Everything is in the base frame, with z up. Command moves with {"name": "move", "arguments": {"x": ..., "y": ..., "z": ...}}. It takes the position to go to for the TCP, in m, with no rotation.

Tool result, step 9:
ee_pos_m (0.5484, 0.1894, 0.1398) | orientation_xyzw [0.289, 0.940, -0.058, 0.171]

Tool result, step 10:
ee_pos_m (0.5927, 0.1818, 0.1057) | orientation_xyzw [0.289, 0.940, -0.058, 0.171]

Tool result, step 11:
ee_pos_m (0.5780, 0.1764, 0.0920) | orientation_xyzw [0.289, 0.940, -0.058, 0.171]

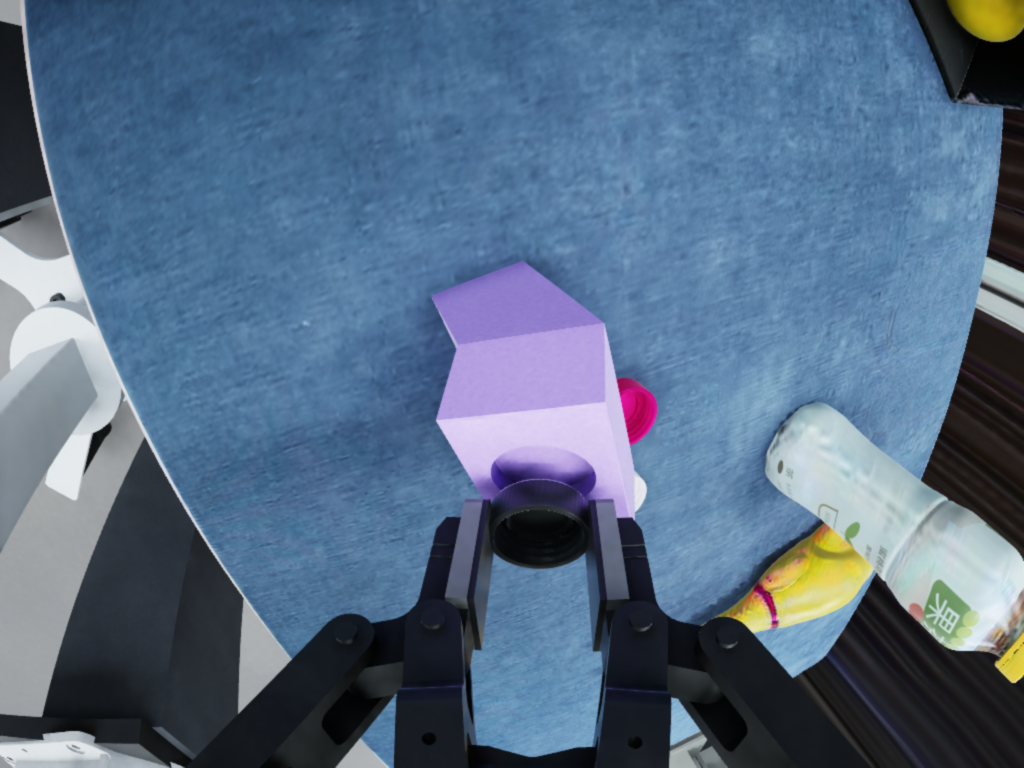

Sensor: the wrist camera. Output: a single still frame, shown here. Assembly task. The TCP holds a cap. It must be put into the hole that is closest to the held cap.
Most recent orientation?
[0.289, 0.940, -0.058, 0.171]
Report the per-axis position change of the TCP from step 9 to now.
(0.0296, -0.0130, -0.0478)
